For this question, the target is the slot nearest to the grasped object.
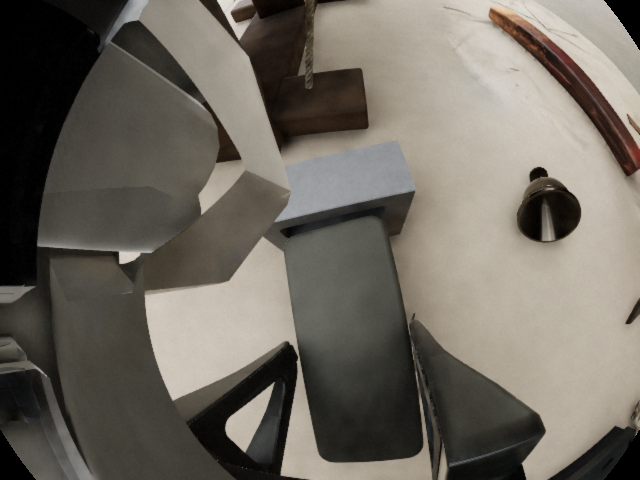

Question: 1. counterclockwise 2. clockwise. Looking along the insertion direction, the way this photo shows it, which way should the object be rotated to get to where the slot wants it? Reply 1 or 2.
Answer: 2
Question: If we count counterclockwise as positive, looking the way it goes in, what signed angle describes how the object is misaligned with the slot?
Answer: 8°
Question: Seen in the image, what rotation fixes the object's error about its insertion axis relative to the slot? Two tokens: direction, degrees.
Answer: clockwise 8
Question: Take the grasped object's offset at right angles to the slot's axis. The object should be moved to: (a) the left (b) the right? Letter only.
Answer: b
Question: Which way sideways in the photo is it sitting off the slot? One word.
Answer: left
